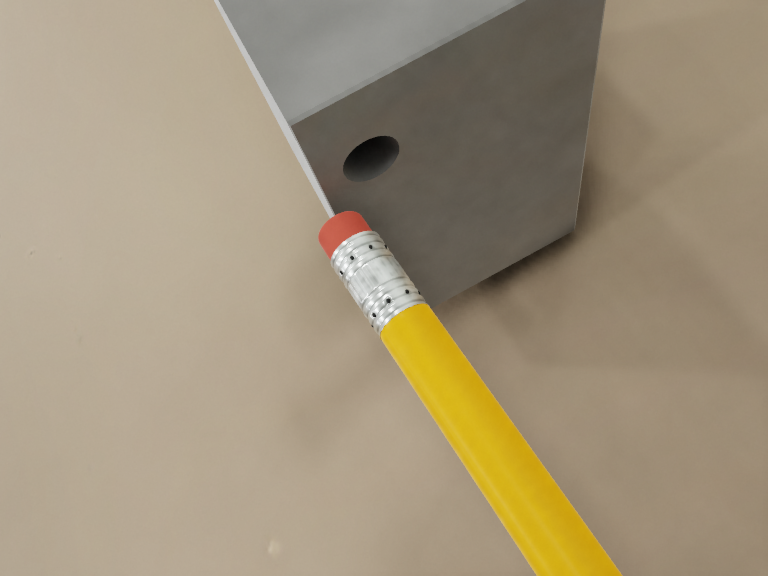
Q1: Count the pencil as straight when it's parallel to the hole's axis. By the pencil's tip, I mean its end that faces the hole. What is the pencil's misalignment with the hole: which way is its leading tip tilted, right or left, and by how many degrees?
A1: Left, 5 degrees
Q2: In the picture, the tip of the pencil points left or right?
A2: left
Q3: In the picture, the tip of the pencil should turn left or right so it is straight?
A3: right
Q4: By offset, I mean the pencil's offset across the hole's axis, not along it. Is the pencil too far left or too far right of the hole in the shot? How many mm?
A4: Left, 8 mm
